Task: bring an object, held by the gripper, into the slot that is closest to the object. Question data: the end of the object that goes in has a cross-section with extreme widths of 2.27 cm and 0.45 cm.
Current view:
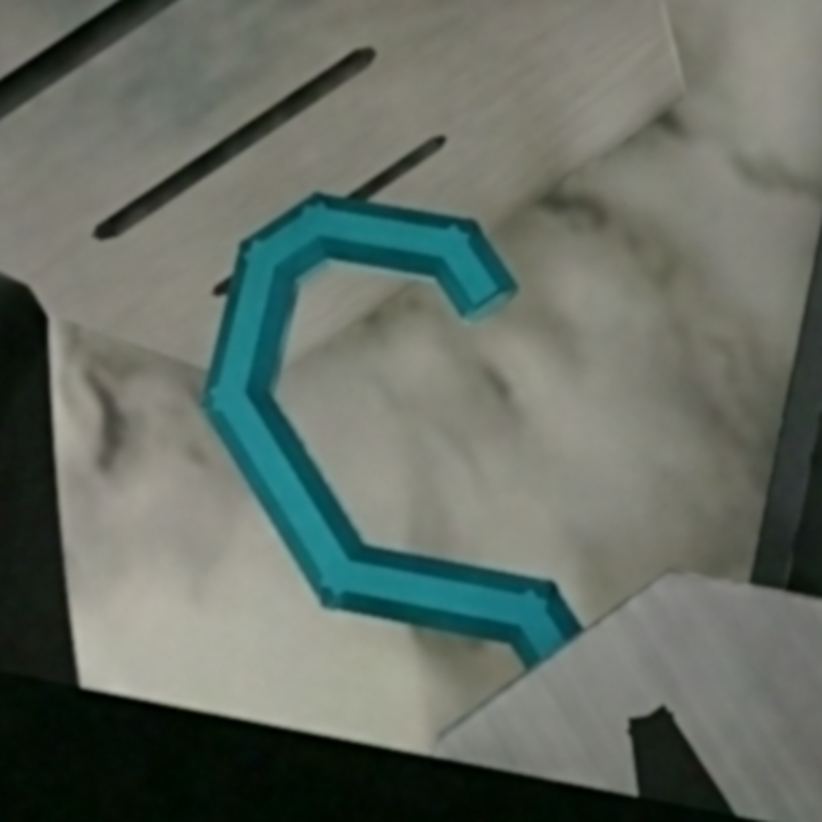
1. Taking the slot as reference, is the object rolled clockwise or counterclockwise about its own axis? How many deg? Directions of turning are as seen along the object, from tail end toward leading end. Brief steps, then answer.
Across its leading end, its midline runs from (225, 255) to (333, 182)
Matched to the slot, that would run from (225, 256) to (333, 182)
So it's rolled about 2° clockwise
Final answer: 2° clockwise

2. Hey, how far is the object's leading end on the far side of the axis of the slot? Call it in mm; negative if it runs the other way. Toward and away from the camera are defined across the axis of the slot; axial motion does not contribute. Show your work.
Leading end at (279, 219), slot at (235, 143)
Gap along the axis ≈ 5.9 mm
Pushed straight in, it lands at (236, 151)
Its miss has a component of 6.5 px away from the camera
Scale that way ≈ 4.17 px/mm
Offset = 6.5 / 4.17 = 1.6 mm
Final answer: +1.6

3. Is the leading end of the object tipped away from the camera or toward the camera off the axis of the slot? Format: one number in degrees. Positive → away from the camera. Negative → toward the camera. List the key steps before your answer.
Leading end at (279, 219)
30 mm back along its center line: (512, 582)
If it were straight, that would be at (514, 584)
The difference has a component of 1.6 px toward the camera
At about 1.09 px/mm, that's 1.6 / 1.09 = 1.5 mm
Its tail end leans asin(1.5 / 30) = 3° that way, so its leading end points away from the camera
Final answer: +3
